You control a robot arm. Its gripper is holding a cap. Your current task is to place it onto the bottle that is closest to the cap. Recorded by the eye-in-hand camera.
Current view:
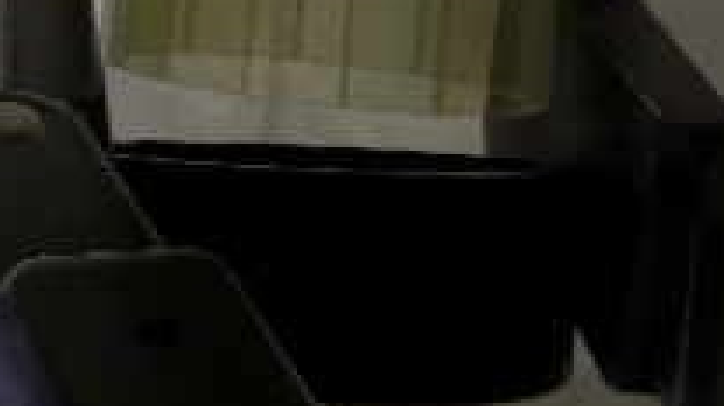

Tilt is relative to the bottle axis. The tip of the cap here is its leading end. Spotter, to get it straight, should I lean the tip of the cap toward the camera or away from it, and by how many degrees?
Away from the camera, 7°
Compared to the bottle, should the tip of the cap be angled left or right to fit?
Right.
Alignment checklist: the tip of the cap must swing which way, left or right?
right
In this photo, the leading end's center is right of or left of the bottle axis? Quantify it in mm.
0 mm
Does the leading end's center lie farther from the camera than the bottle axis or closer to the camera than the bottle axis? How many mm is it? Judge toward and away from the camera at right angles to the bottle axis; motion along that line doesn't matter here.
Unclear from this view: probably between 6 mm closer and 6 mm farther. A closer look or another angle would help.
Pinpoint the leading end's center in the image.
[313, 154]
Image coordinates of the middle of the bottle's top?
[320, 86]
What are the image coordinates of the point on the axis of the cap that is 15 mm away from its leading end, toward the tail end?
[309, 349]
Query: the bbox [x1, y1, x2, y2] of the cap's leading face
[57, 137, 581, 175]
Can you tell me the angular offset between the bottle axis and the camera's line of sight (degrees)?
84°
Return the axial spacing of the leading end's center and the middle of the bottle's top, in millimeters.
5 mm
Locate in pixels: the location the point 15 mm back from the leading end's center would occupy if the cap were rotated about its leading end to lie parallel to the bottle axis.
[297, 350]
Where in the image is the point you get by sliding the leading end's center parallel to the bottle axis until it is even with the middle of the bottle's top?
[319, 86]
